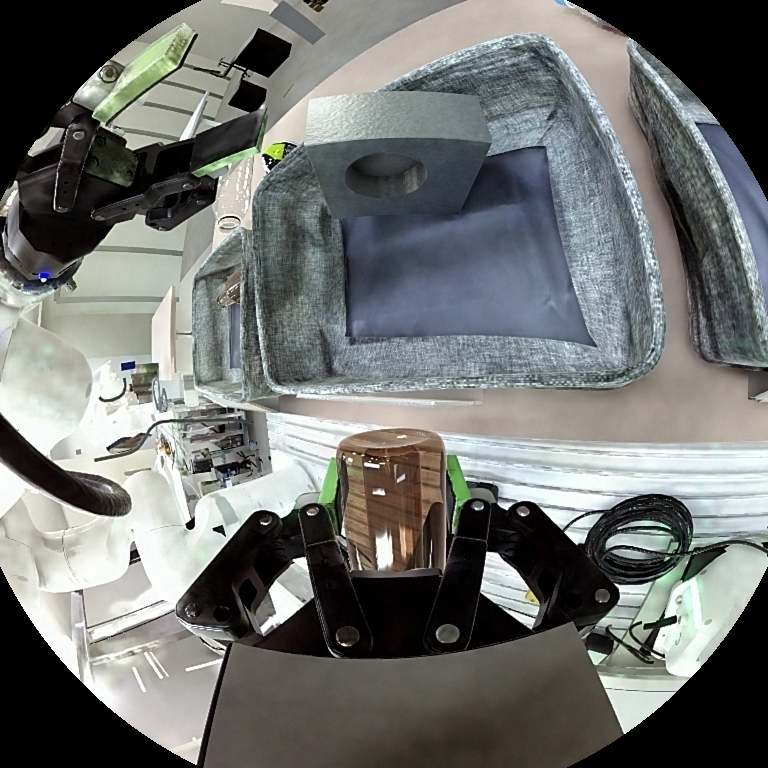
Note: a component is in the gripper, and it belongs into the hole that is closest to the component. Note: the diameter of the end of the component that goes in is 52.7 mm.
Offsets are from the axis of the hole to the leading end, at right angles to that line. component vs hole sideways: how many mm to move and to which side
6 mm, right
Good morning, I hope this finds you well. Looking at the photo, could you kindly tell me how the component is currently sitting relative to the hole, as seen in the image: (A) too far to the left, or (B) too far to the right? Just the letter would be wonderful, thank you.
A
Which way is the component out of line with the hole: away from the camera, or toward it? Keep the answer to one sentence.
It is out of line toward the camera.
